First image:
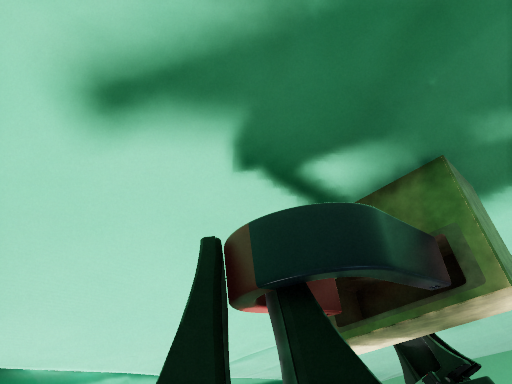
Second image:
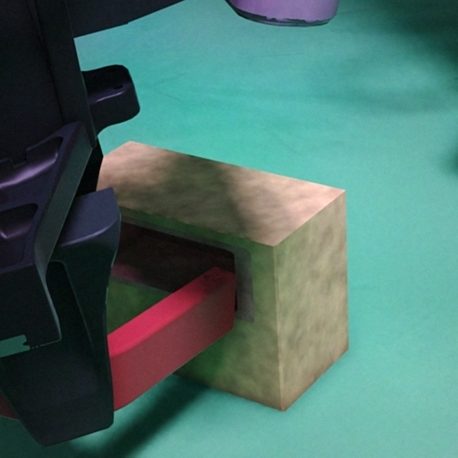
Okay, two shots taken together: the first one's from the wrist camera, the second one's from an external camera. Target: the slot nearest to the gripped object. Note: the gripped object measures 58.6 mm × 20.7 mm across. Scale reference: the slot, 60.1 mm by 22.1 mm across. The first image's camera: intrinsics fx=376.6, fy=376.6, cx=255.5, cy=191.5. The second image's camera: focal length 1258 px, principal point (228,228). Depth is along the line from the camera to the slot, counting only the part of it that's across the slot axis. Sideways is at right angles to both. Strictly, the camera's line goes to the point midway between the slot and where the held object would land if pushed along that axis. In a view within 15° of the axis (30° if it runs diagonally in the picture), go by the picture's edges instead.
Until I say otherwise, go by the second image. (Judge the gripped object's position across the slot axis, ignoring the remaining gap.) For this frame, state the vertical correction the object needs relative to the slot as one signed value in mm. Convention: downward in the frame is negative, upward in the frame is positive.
+3.4 mm
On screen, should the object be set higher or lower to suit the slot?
higher
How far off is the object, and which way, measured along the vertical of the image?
3.4 mm toward the bottom
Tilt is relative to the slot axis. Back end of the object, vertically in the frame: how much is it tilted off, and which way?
3.1°, up
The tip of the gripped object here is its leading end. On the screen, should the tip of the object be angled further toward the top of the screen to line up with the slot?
Yes
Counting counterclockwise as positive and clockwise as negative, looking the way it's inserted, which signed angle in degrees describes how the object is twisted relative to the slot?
-5.3°
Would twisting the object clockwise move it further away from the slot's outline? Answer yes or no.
Yes
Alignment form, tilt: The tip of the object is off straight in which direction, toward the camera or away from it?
The tip is off straight by 3.3° away from the camera.
